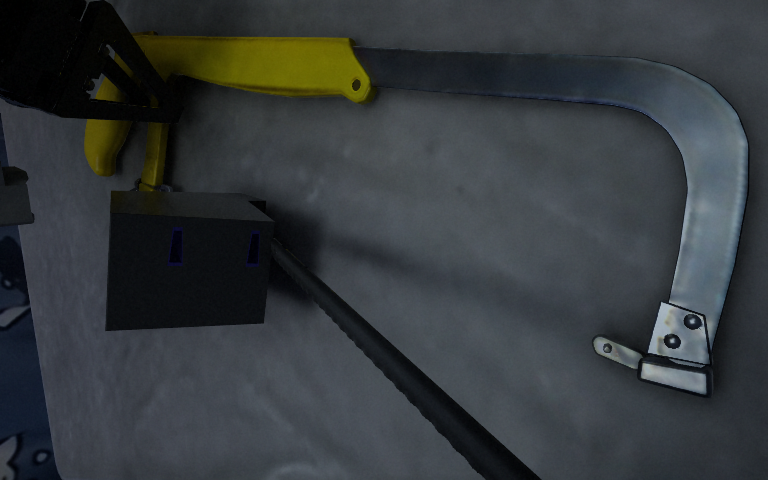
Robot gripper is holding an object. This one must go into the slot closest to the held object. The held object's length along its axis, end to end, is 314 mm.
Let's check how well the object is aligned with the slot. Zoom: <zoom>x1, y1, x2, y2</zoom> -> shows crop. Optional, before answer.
<zoom>200, 180, 300, 280</zoom>
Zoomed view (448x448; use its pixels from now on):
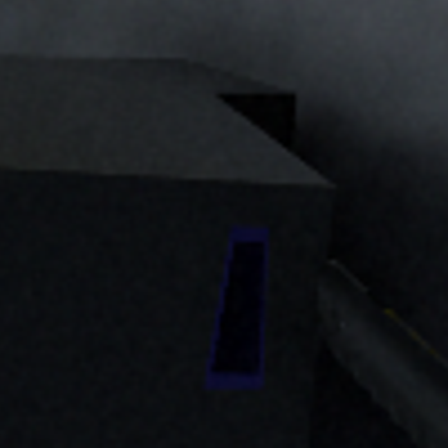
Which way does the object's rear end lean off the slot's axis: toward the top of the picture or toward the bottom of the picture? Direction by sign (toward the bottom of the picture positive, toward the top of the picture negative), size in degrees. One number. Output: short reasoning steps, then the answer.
Leading end at [321, 296]
30 mm back along its center line: [407, 380]
If it were straight, that would be at [408, 376]
The difference has a component of 3.0 px toward the bottom of the picture
At about 10.1 px/mm, that's 3.0 / 10.1 = 0.3 mm
Its rear end leans asin(0.3 / 30) = 1° that way, so its leading end points toward the top of the picture
=> 1
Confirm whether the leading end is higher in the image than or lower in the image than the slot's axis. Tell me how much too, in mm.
Higher, 1.2 mm
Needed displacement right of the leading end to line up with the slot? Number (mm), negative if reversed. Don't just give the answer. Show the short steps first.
Leading end at [321, 296], slot at [246, 308]
Gap along the axis ≈ 3.3 mm
Pushed straight in, it lands at [313, 288]
Its miss has a component of 68.3 px right
Scale that way ≈ 9.46 px/mm
Offset = 68.3 / 9.46 = 7.2 mm
=> -7.2
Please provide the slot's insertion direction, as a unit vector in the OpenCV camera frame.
[-0.47, -0.24, 0.85]
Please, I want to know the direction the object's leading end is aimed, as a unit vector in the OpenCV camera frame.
[-0.46, -0.25, 0.85]
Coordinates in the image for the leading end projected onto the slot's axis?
[254, 316]
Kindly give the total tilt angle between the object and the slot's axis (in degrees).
1 degree
